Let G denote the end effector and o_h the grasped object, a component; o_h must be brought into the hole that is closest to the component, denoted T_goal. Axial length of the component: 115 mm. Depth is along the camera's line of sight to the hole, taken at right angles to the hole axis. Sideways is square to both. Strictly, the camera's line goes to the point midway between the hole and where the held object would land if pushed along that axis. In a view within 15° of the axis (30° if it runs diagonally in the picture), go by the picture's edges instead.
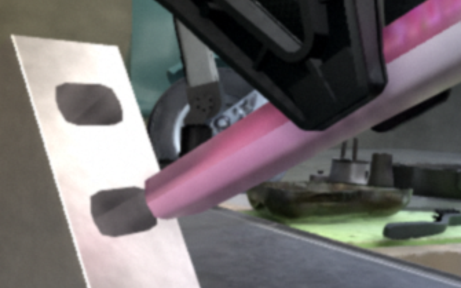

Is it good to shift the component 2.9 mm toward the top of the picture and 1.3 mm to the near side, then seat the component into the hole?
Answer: Not yet. Swing the component's tail end 4° to the far side, pivoting on its leading end. Then make that move, and push it straight in.
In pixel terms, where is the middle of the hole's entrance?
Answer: (125, 210)
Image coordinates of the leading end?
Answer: (177, 194)
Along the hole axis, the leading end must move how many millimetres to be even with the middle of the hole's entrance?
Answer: 17.7 mm
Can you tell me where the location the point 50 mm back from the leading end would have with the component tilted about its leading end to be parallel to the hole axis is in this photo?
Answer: (358, 95)
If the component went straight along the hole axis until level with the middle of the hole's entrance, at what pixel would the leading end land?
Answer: (133, 218)
